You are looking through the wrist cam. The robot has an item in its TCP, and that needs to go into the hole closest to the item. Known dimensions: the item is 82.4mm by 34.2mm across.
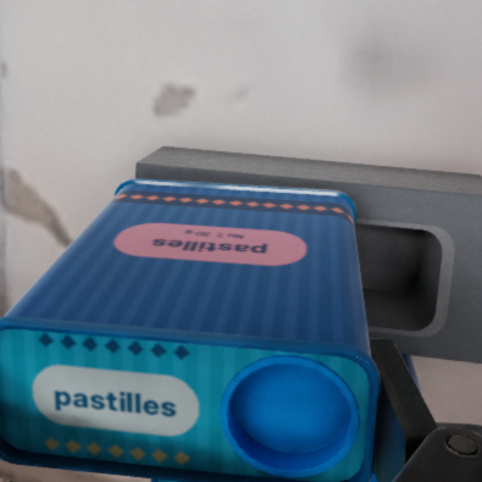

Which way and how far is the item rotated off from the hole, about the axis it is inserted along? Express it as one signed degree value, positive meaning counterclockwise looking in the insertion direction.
+2°
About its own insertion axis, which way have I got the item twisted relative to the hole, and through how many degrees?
Counterclockwise, through 2 degrees.
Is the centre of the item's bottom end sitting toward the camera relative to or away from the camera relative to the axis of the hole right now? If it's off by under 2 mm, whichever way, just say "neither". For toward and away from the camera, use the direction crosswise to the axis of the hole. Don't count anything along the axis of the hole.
Toward
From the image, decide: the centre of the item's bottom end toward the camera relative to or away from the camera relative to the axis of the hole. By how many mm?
8.1 mm toward
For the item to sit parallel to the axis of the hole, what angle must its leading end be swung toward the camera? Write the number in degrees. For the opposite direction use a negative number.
-6
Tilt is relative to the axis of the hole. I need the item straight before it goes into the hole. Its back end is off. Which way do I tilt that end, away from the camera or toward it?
Toward the camera.
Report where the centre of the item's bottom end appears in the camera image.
(233, 230)
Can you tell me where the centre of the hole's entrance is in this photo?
(315, 270)
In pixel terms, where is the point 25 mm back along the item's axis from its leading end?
(222, 262)
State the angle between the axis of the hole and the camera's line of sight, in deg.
20
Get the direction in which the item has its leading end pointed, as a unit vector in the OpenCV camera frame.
[0.10, -0.23, 0.97]
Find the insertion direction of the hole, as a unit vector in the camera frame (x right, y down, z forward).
[0.10, -0.12, 0.99]
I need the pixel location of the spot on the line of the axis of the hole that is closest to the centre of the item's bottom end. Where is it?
(315, 273)
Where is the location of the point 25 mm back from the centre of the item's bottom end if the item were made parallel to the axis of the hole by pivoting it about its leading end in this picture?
(222, 253)
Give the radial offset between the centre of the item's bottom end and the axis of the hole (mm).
31.6
